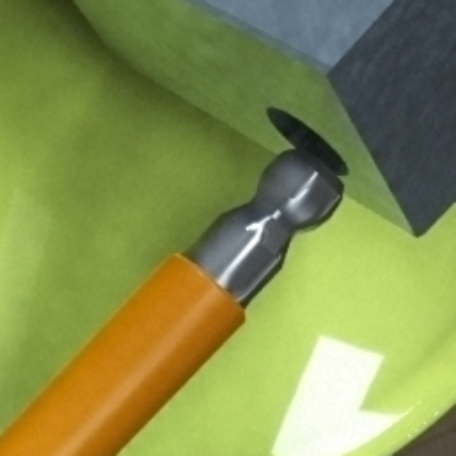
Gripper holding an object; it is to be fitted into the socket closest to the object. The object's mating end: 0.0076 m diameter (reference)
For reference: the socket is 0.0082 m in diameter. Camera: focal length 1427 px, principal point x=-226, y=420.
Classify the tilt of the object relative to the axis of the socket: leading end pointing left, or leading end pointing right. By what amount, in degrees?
Right, 1°
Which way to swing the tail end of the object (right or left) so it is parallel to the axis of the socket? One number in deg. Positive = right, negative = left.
+1
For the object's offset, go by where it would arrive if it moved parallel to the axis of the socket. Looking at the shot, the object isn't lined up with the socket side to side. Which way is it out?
Right
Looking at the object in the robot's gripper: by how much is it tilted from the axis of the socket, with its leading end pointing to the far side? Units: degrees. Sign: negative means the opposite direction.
0
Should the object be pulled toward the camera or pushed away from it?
pushed
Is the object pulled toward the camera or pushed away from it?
pulled
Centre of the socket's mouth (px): x=307, y=141
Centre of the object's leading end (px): x=320, y=168
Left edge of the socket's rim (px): x=266, y=108
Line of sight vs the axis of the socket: 77°
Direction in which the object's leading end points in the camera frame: [0.67, -0.73, -0.15]
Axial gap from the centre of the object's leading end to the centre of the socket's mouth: 2.4 mm
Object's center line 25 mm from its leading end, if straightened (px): x=90, y=416
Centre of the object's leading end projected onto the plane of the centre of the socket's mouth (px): x=344, y=143
